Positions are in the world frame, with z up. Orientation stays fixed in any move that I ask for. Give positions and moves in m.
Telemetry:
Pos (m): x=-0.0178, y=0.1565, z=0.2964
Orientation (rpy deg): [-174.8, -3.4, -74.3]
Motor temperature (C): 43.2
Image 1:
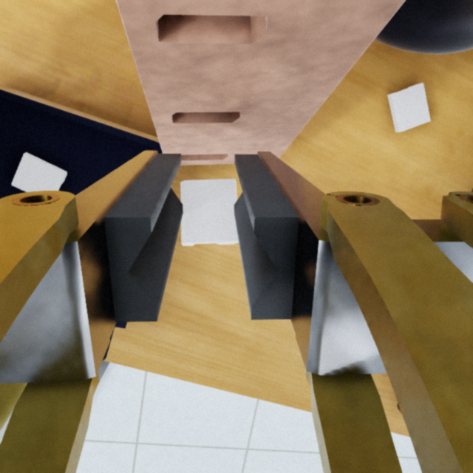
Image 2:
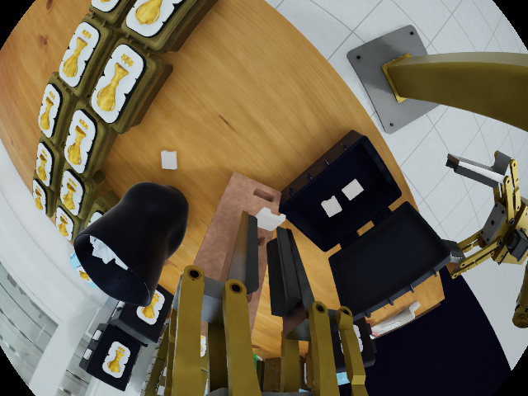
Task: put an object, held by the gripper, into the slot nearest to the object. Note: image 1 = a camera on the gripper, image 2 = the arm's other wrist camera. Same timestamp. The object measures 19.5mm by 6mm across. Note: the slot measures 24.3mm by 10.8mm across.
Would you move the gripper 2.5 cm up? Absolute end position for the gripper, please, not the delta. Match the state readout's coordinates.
x=-0.0178, y=0.1565, z=0.3214
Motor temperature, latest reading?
43.2 C
